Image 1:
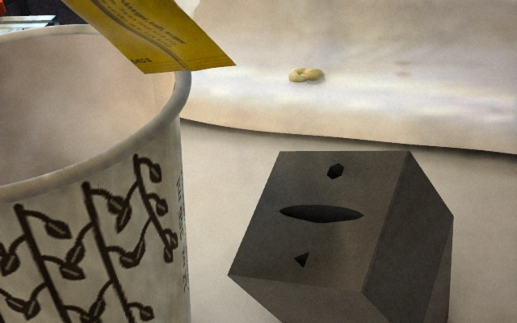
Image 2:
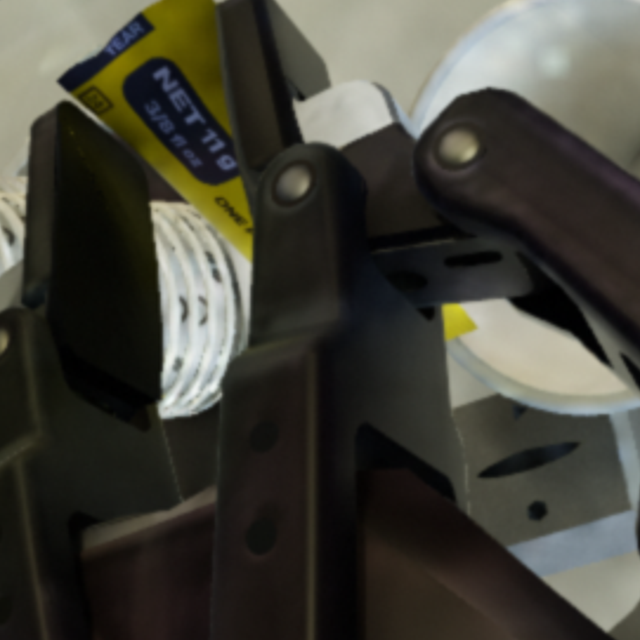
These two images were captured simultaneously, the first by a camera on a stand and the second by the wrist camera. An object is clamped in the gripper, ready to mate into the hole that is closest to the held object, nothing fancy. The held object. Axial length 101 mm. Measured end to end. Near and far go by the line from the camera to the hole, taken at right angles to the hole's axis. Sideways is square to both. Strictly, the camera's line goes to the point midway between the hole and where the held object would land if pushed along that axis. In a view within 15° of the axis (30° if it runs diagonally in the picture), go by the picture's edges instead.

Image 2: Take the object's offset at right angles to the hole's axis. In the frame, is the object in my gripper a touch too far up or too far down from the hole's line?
up
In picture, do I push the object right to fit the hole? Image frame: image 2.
Yes
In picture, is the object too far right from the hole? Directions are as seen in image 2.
No
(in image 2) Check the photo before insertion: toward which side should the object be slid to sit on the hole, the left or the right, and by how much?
The right, 3 mm
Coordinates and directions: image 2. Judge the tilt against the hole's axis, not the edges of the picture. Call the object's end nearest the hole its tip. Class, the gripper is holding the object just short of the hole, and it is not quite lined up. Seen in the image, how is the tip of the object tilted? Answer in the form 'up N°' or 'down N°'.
down 4°
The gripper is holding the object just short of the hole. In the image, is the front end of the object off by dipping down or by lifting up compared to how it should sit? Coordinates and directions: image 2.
down
